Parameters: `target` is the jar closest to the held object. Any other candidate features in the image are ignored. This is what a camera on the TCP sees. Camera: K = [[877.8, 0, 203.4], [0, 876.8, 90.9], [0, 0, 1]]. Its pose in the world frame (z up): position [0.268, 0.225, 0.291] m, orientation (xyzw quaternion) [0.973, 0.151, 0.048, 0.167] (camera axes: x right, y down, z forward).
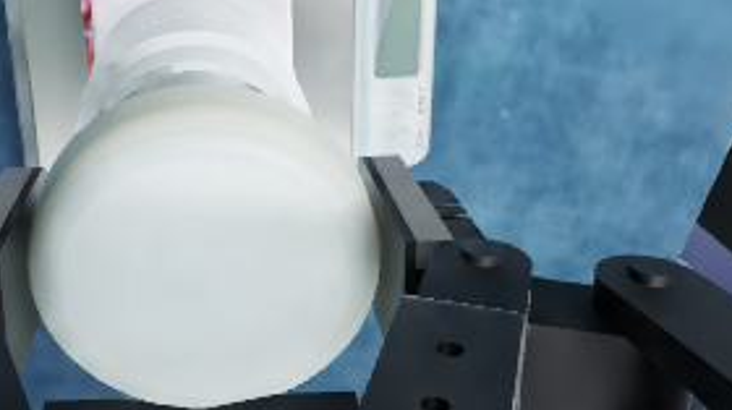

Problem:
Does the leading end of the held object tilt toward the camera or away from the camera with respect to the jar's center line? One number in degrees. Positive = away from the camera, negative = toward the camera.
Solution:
-5
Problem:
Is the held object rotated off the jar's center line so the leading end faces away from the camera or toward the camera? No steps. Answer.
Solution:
Toward
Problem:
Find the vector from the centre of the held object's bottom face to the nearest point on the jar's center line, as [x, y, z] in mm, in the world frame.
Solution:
[-0.2, -0.4, 0.0]
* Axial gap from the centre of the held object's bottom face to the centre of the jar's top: 2.6 cm
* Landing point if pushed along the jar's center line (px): [197, 167]
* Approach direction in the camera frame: [-0.04, -0.34, 0.94]
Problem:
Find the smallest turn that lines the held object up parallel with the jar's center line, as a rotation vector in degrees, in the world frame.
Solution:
[-5, 0, 0]
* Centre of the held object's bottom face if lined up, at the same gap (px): [201, 235]
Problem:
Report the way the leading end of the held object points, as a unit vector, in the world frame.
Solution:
[0.01, 0.09, -1.00]
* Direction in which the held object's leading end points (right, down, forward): [-0.01, -0.42, 0.91]
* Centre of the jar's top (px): [196, 168]
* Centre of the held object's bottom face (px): [203, 233]
